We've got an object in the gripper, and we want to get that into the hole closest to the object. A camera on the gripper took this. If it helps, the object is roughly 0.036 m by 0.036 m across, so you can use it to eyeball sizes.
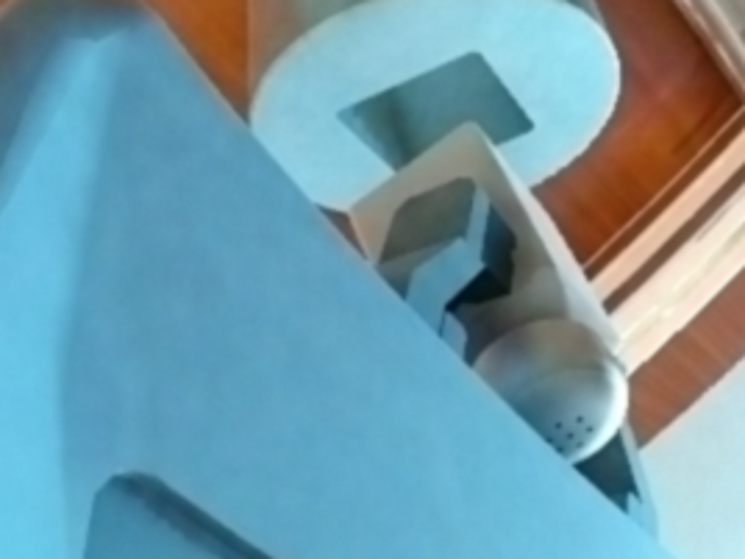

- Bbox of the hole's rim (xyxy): [332, 48, 537, 183]

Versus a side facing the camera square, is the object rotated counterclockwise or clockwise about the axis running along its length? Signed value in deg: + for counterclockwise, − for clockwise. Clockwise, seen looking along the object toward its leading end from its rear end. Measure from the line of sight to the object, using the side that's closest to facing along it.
11

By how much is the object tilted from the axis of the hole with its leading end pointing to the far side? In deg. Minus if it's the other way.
29

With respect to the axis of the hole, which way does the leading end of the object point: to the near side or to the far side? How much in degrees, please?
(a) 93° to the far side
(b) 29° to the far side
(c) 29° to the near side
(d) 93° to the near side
b
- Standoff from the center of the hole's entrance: 2.73 cm
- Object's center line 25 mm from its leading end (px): (479, 269)
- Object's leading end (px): (451, 215)

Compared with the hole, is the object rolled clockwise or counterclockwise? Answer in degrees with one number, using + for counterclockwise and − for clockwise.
3
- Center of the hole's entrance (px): (439, 122)
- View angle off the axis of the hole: 54°

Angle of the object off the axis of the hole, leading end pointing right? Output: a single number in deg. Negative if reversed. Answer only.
-8

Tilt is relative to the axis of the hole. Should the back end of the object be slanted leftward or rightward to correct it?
It should be slanted leftward.

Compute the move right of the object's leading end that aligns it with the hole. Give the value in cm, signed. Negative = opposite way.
0.18
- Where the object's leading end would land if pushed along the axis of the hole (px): (432, 124)
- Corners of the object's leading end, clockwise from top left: (343, 209), (470, 115), (550, 217), (433, 303)
